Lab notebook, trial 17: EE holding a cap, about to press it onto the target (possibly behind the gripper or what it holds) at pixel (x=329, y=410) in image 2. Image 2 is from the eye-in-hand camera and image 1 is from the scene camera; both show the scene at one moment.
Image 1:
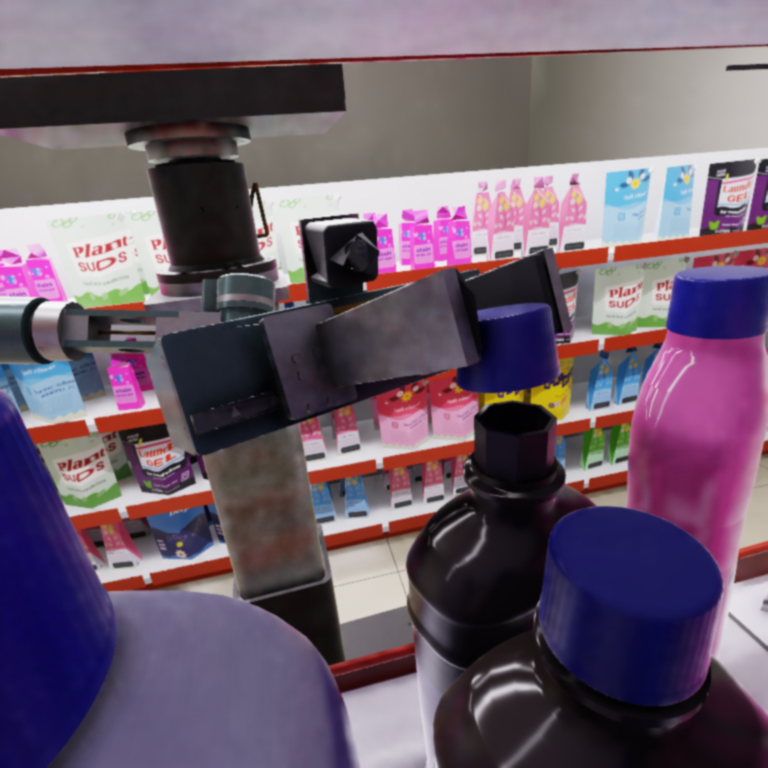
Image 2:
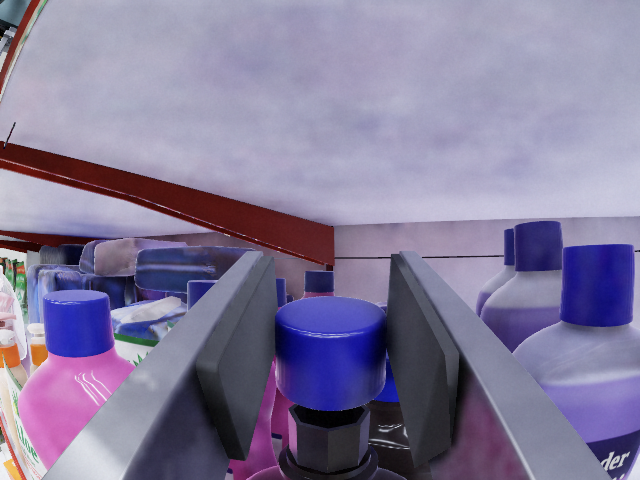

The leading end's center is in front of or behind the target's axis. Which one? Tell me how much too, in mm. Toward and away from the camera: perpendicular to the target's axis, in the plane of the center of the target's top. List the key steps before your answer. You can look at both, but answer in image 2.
Image 2: leading end at [330, 378], target at [329, 410]
Image 1: leading end at [507, 378], target at [515, 417]
Let g be the gap along the axis, d the offset away from image 2's camera, and s the offset to the right in image 2
s ≈ 0.3 mm
In image 2 it looks 8.7 mm out along the axis: 0.88 g + 0.48 d = 8.7
In image 1 it looks 11.1 mm out along the axis: 0.89 g - 0.29 d - 0.35 s = 11.1
Solving: g = 11.6 mm, d = -3.1 mm
=> In front, 3.1 mm

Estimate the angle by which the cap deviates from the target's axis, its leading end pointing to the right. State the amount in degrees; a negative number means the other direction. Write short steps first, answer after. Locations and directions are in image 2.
Leading end at [330, 378]
10 mm back along its center line: [330, 345]
If it were straight, that would be at [330, 342]
The difference has a component of 0.1 px to the left
At about 3.97 px/mm, that's 0.1 / 3.97 = 0.0 mm
Its top leans asin(0.0 / 10) = 0° that way
=> 0

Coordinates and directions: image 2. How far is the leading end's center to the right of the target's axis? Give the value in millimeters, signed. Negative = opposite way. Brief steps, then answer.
Leading end at [330, 378], target at [329, 410]
Gap along the axis ≈ 11.5 mm
Pushed straight on, it lands at [330, 415]
Its miss has a component of 0.9 px to the right
Scale that way ≈ 3.62 px/mm
Offset = 0.9 / 3.62 = 0.2 mm
=> 0.2

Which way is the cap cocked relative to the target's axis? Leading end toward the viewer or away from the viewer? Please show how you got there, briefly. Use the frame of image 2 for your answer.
If it were straight, the cap would be seen about 68° from end-on
It's seen about 57° from end-on
Its top leans 68 - 57 = 11° toward the viewer, so its leading end points away from the viewer
=> Away
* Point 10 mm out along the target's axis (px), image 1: [516, 385]
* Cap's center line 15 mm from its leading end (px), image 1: [501, 326]
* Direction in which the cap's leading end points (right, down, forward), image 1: [0.18, 0.96, 0.23]
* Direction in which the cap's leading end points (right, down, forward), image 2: [0.01, 0.99, 0.12]
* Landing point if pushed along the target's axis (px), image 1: [506, 414]
